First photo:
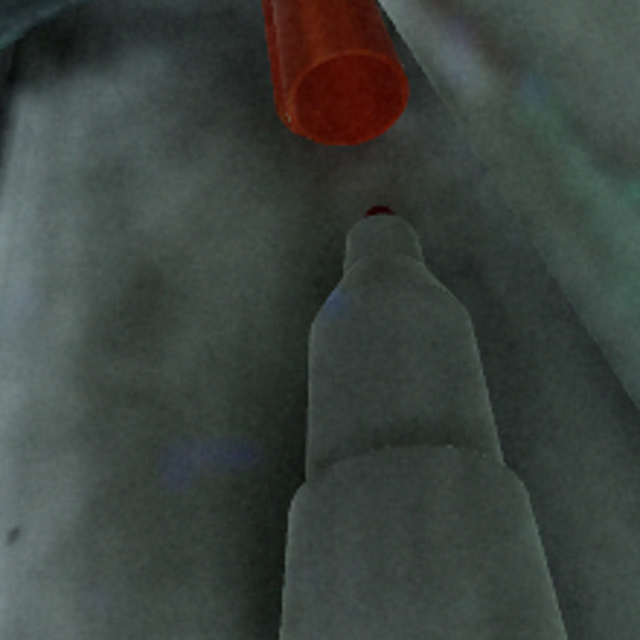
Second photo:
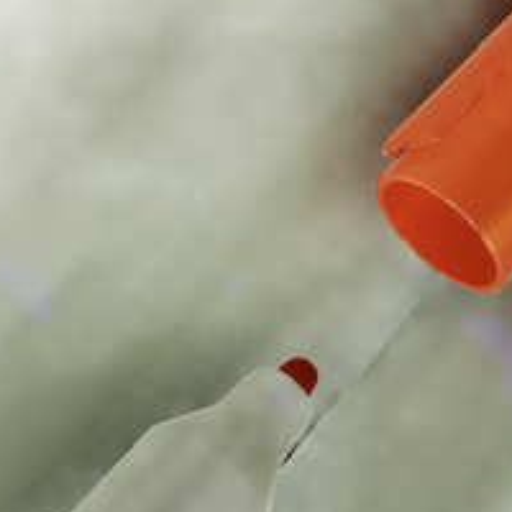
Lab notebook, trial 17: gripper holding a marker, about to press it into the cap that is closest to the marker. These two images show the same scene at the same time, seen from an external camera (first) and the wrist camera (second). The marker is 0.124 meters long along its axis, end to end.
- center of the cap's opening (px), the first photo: [348, 100]
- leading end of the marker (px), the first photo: [378, 212]
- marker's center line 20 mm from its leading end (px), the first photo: [394, 378]
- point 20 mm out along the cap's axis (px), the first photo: [380, 218]
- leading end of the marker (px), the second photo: [309, 365]
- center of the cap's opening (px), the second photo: [438, 234]
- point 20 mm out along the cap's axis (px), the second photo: [303, 375]
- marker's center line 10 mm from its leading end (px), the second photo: [245, 436]
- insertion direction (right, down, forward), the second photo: [0.70, -0.66, 0.26]
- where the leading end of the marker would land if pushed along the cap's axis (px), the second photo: [435, 233]
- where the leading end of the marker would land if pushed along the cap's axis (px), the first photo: [349, 102]

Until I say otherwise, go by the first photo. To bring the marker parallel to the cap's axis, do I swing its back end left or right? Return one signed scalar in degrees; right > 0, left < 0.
6.3

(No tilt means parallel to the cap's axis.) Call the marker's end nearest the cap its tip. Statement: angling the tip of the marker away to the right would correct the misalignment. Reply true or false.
false

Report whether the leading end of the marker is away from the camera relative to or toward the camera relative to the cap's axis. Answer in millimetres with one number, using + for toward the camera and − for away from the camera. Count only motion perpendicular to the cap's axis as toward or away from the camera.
0

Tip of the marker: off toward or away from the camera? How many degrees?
Away, 9.1°

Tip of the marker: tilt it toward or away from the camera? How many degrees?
Toward, 9.1°

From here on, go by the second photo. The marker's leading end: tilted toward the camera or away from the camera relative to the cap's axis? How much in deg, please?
10.9° away

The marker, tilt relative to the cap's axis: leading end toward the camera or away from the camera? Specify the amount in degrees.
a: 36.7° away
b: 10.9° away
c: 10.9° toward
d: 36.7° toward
b
